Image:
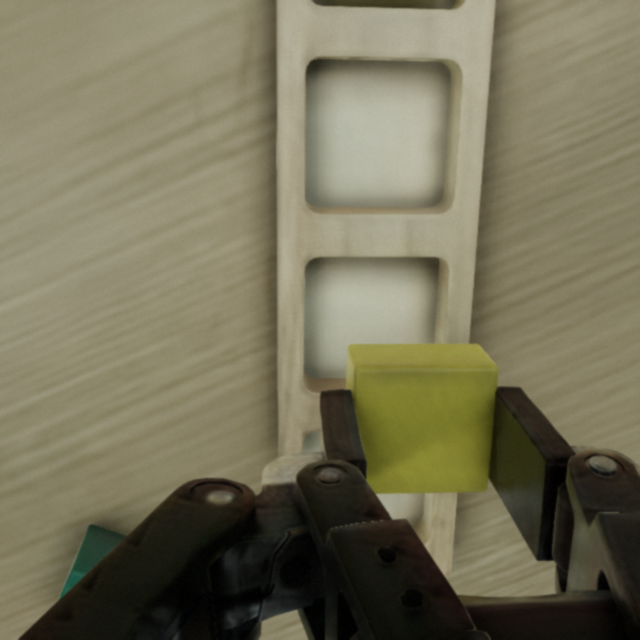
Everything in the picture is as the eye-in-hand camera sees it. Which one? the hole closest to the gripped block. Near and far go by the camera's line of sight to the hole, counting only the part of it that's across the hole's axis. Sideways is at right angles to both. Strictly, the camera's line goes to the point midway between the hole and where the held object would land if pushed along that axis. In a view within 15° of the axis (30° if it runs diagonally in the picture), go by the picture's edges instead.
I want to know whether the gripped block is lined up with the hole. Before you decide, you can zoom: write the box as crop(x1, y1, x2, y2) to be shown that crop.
crop(190, 230, 530, 570)
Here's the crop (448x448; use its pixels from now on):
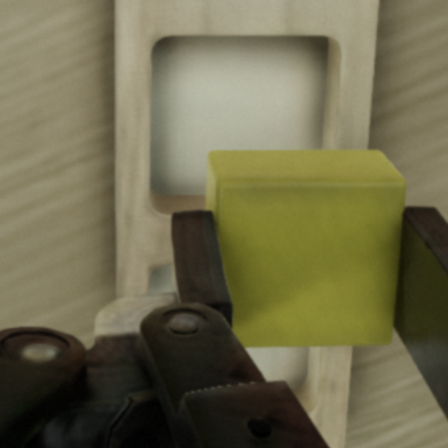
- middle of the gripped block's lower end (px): (290, 228)
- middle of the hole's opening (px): (244, 127)
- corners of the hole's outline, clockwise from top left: (151, 35), (343, 36), (330, 213), (148, 215)
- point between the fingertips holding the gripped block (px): (299, 260)
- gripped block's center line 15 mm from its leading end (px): (306, 262)
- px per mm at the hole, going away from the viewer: 4.5
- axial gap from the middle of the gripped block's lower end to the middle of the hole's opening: 30 mm
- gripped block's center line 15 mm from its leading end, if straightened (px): (307, 263)
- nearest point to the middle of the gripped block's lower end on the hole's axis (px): (268, 177)
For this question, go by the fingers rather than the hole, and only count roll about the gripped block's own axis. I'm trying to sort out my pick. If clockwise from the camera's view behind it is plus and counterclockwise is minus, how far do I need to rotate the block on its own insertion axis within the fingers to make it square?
-2°
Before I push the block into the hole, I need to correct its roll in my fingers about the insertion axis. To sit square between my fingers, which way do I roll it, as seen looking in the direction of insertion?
Counterclockwise
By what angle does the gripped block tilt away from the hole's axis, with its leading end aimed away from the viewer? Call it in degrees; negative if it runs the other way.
1
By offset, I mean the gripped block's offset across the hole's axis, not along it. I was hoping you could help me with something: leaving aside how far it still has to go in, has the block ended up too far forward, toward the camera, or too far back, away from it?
back
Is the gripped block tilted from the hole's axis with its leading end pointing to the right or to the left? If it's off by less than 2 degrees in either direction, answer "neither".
neither
